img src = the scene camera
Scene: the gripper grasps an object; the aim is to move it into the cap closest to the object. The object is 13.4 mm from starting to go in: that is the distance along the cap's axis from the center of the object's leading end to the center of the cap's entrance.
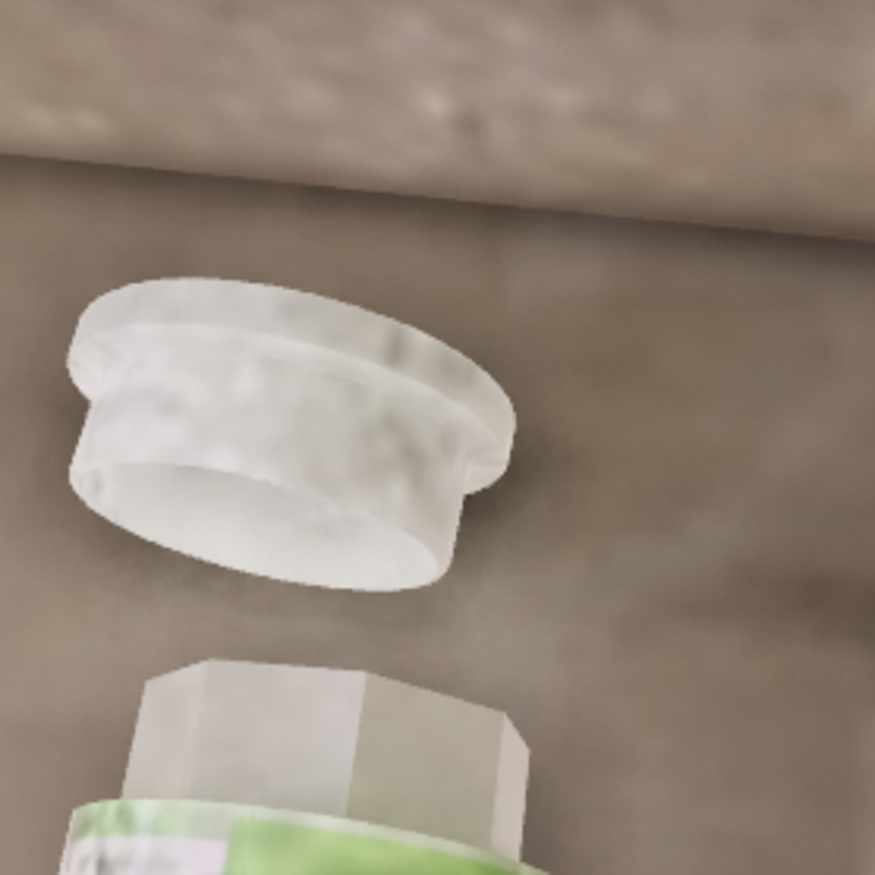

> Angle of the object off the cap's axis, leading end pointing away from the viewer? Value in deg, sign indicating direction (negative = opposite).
4
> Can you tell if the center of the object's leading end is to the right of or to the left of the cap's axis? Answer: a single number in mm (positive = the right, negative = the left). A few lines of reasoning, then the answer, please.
Leading end at (339, 714), cap at (258, 528)
Gap along the axis ≈ 13.4 mm
Pushed straight in, it lands at (383, 505)
Its miss has a component of 116.5 px to the right
Scale that way ≈ 14.41 px/mm
Offset = 116.5 / 14.41 = 8.1 mm
=> 8.1
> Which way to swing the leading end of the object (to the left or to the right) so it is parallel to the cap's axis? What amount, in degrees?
Right, 3°
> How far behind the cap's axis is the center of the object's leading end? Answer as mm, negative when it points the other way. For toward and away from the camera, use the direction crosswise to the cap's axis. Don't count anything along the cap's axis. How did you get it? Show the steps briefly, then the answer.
Leading end at (339, 714), cap at (258, 528)
Gap along the axis ≈ 13.4 mm
Pushed straight in, it lands at (383, 505)
Its miss has a component of 50.5 px toward the viewer
Scale that way ≈ 3.73 px/mm
Offset = 50.5 / 3.73 = 13.5 mm
=> -13.5
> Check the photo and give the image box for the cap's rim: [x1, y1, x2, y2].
[77, 461, 437, 585]
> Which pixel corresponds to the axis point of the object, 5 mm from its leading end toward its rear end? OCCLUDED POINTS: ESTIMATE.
(326, 799)
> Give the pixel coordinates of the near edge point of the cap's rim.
(263, 477)
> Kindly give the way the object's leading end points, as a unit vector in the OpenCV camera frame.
[0.14, -0.85, 0.50]
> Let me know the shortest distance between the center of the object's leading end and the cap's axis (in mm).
15.8 mm
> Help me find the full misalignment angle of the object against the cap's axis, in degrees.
5°
